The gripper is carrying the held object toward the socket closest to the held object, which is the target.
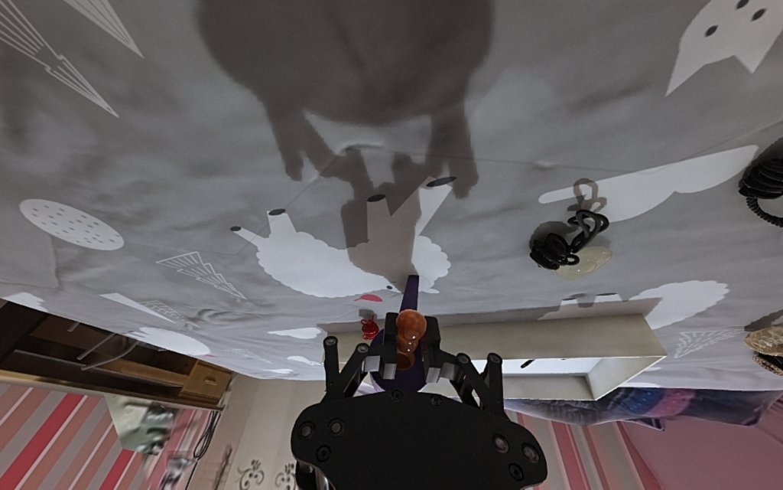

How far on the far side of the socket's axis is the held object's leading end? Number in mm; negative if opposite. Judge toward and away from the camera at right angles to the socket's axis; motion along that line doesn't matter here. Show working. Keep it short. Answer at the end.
Leading end at (402, 351), socket at (401, 356)
Gap along the axis ≈ 1.9 mm
Pushed straight in, it lands at (402, 352)
Its miss has a component of 4.1 px away from the camera
Scale that way ≈ 1.62 px/mm
Offset = 4.1 / 1.62 = 2.5 mm
Answer: 2.5

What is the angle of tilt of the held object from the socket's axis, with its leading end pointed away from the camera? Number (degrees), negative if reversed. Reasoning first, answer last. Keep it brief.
If it were straight, the held object would be seen about 16° from end-on
It's seen about 34° from end-on
Its tail end leans 34 - 16 = 18° away from the camera, so its leading end points toward the camera
Answer: -18
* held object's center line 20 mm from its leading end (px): (408, 332)
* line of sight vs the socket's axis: 15°
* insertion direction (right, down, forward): [-0.03, 0.63, 0.77]
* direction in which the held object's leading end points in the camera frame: [-0.14, 0.82, 0.55]
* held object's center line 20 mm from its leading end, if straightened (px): (405, 341)
